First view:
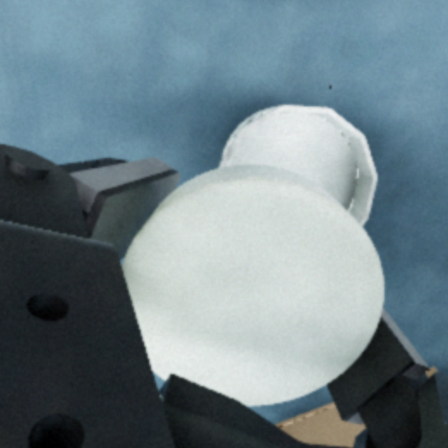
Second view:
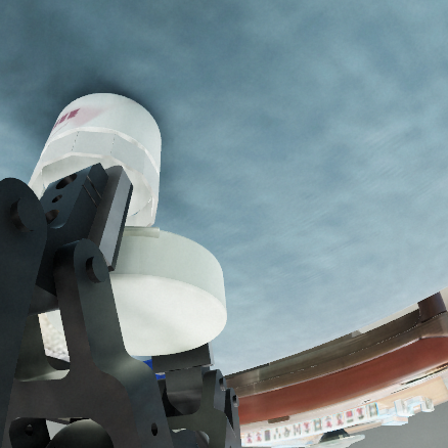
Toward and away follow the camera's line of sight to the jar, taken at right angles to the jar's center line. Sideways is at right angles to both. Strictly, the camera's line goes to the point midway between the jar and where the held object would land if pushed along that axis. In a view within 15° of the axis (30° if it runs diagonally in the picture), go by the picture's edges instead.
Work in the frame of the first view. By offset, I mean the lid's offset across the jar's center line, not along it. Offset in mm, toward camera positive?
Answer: -6 mm
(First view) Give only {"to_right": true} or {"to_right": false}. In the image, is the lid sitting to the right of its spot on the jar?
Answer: {"to_right": false}
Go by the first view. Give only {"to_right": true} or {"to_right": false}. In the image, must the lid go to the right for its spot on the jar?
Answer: {"to_right": true}
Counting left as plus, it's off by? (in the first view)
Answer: 20 mm
